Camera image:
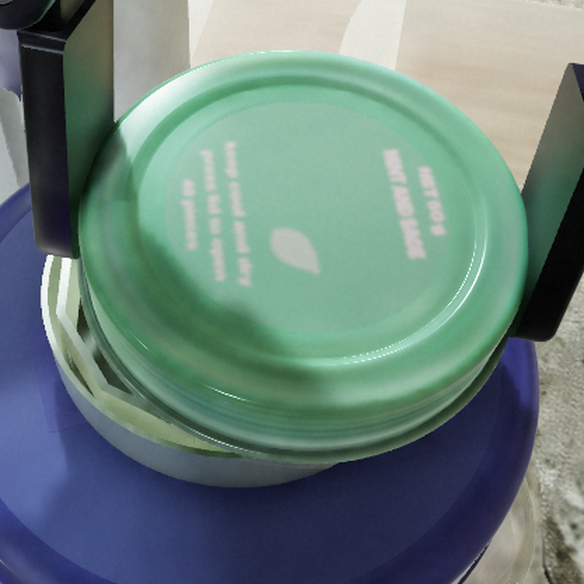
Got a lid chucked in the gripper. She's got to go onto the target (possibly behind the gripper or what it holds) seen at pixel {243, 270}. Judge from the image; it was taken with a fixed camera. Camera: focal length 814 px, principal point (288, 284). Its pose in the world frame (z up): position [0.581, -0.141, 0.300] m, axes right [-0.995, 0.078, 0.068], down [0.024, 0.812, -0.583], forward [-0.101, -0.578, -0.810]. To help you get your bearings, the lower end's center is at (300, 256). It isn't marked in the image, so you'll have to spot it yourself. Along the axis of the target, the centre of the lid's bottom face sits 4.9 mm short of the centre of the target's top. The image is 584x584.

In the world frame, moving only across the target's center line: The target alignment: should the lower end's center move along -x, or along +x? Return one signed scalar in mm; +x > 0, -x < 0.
9

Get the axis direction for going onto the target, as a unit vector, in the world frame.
[0.00, 0.00, -1.00]

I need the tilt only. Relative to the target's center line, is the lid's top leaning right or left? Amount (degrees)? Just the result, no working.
1 degree right

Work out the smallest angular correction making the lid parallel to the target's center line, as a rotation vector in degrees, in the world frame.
[4, 1, 0]

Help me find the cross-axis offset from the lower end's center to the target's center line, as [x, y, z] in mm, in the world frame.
[9.4, -0.9, 0.0]

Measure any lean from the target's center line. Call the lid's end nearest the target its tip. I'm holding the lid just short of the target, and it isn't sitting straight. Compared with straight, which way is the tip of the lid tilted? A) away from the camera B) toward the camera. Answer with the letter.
A

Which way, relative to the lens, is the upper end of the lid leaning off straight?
Toward the lens

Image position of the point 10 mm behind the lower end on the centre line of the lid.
(306, 221)

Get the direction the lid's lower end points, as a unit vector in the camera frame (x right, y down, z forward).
[-0.08, 0.53, 0.85]

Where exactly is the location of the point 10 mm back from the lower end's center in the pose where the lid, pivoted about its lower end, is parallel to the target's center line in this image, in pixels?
(305, 217)

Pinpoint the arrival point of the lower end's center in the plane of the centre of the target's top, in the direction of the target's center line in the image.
(297, 273)
